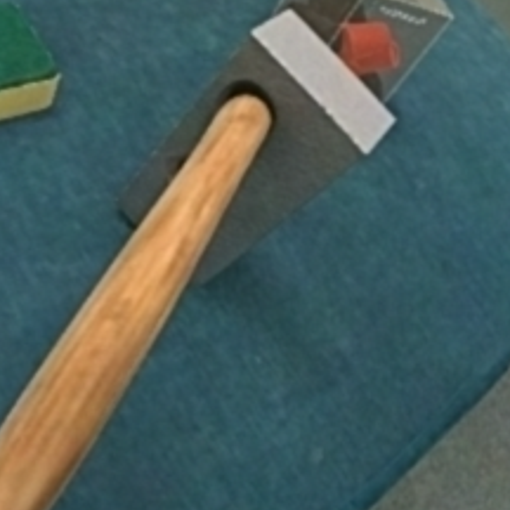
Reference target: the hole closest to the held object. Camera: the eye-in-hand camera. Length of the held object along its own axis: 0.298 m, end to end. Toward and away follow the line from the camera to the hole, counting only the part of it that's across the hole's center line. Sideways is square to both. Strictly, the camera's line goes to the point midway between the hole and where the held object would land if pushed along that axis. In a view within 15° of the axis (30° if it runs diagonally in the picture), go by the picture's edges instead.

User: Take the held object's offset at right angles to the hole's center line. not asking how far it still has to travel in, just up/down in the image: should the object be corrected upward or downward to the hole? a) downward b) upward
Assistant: b
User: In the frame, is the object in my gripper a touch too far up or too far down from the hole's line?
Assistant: down
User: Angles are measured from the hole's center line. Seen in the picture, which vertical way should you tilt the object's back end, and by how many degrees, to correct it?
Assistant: Up, 10°
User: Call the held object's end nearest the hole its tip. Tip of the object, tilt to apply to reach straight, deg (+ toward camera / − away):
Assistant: 14°
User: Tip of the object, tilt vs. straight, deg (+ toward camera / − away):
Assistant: -14°
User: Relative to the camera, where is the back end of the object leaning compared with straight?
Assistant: Toward the camera
